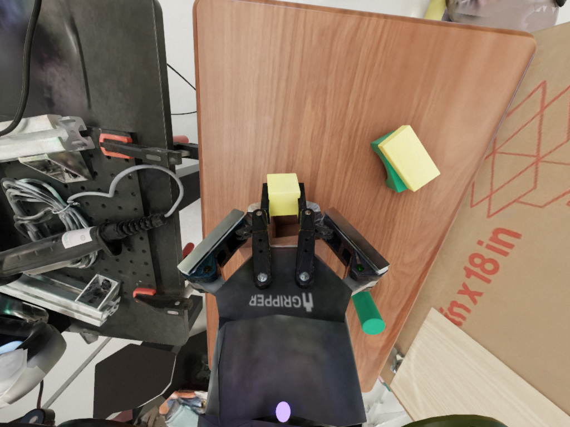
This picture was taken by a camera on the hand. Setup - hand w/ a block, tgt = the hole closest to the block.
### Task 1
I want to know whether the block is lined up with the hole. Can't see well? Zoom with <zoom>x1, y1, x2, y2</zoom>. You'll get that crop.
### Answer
<zoom>220, 130, 320, 230</zoom>
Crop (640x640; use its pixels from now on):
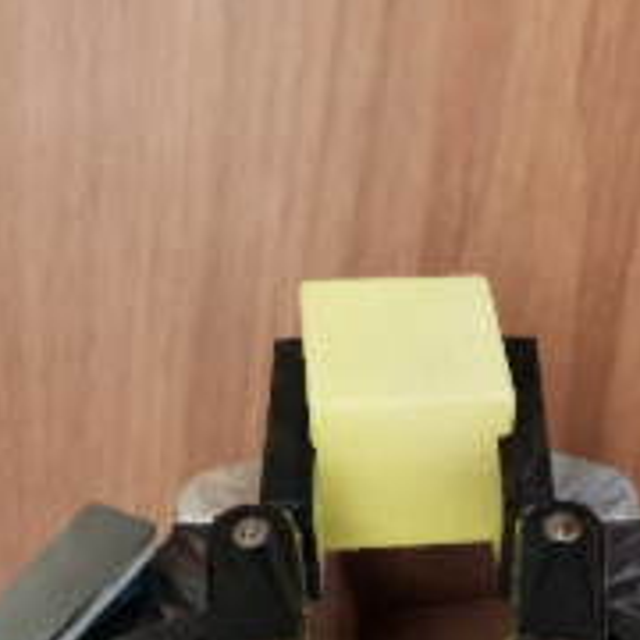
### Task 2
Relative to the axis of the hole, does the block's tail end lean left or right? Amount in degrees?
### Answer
Right, 11°
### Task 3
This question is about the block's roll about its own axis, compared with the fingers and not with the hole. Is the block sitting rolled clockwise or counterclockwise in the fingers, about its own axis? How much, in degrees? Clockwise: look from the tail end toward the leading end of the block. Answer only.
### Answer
Counterclockwise, 5°
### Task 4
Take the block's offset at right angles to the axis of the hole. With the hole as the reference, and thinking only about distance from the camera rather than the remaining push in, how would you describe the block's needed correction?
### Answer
Closer to the camera
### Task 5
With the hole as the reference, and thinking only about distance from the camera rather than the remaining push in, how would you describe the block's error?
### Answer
Further from the camera than the target
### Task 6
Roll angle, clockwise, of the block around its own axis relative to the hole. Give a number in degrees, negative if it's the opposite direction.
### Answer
-5
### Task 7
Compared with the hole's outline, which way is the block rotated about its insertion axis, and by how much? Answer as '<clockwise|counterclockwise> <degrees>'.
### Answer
counterclockwise 5
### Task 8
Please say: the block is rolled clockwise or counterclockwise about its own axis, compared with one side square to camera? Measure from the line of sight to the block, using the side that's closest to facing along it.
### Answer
Counterclockwise
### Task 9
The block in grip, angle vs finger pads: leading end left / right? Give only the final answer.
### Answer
Left
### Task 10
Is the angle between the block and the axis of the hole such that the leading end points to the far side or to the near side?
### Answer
Far side
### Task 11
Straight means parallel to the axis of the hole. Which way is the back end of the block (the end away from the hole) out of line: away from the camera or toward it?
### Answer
Toward it
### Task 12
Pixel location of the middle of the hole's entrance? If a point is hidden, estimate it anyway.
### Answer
(426, 606)
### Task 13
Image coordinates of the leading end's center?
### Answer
(402, 481)
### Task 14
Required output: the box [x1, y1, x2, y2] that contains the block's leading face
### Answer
[309, 416, 504, 553]
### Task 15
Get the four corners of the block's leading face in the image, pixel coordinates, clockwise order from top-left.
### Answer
(309, 423), (478, 416), (504, 544), (316, 553)
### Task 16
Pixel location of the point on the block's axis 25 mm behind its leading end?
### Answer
(406, 357)
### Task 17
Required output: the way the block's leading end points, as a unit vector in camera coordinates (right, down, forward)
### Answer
[-0.03, 0.69, 0.72]
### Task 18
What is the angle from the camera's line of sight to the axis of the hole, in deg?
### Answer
44°
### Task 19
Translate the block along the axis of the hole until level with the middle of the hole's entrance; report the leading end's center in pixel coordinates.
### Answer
(425, 577)
